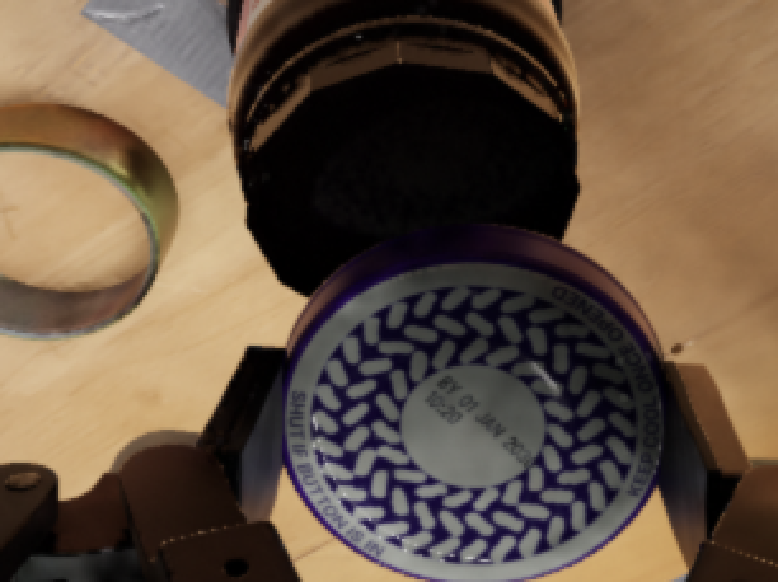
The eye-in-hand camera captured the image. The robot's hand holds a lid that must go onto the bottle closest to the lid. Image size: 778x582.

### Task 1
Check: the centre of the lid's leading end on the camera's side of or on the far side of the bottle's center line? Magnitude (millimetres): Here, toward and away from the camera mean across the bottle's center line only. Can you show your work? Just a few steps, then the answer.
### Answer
Leading end at x=472, y=397, bottle at x=413, y=206
Gap along the axis ≈ 23.8 mm
Pushed straight on, it lands at x=457, y=300
Its miss has a component of 98.9 px away from the camera
Scale that way ≈ 4.04 px/mm
Offset = 98.9 / 4.04 = 24.5 mm
Final answer: 24.5 mm to the far side
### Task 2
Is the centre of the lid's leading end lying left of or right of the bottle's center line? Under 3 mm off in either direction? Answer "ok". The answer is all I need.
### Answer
Right
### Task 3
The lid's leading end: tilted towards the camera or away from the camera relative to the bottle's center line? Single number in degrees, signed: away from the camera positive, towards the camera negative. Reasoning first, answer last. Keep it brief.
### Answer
Leading end at x=472, y=397
10 mm back along its center line: x=472, y=433
If it were straight, that would be at x=479, y=444
The difference has a component of 10.3 px towards the camera
At about 3.94 px/mm, that's 10.3 / 3.94 = 2.6 mm
Its back end leans asin(2.6 / 10) = 15° that way, so its leading end points away from the camera
Final answer: 15
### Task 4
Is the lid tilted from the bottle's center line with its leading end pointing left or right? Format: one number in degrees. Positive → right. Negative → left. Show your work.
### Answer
Leading end at x=472, y=397
10 mm back along its center line: x=472, y=433
If it were straight, that would be at x=479, y=444
The difference has a component of 5.1 px left
At about 6.08 px/mm, that's 5.1 / 6.08 = 0.8 mm
Its back end leans asin(0.8 / 10) = 5° that way, so its leading end points right
Final answer: 5
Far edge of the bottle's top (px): x=430, y=325
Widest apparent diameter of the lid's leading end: 387 px
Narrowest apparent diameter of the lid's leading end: 329 px
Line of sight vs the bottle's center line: 39 degrees
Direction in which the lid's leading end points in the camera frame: [0.04, -0.33, 0.94]
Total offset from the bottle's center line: 25.2 mm
